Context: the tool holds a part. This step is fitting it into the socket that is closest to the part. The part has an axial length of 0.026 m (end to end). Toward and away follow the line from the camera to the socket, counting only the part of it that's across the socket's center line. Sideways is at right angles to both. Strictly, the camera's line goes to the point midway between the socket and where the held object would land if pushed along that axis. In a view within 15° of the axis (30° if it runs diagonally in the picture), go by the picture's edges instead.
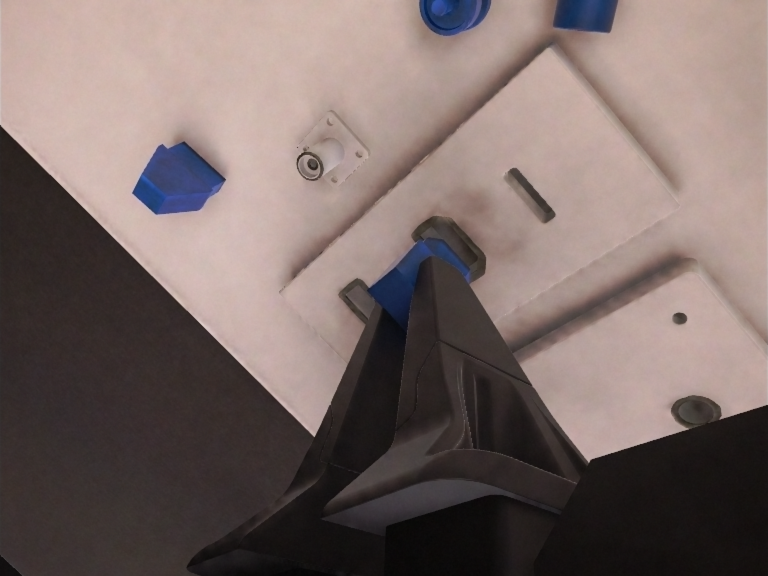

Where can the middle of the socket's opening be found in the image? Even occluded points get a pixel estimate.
(452, 250)
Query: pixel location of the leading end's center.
(446, 262)
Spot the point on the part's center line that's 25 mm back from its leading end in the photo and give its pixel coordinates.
(410, 309)
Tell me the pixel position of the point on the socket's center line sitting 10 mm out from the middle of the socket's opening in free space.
(442, 265)
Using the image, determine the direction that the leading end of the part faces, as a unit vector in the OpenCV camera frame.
[0.44, -0.49, 0.75]
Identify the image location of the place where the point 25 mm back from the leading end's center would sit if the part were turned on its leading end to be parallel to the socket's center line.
(418, 308)
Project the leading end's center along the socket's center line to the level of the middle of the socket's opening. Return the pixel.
(454, 249)
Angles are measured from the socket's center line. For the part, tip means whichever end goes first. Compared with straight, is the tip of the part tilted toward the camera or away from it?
The tip is tilted 4° toward the camera.
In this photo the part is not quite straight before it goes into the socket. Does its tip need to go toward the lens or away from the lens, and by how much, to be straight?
Away from the lens, 4°
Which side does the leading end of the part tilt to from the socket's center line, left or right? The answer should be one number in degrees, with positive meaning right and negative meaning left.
4
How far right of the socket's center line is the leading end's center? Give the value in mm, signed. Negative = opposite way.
0.5
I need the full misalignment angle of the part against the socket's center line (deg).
6°
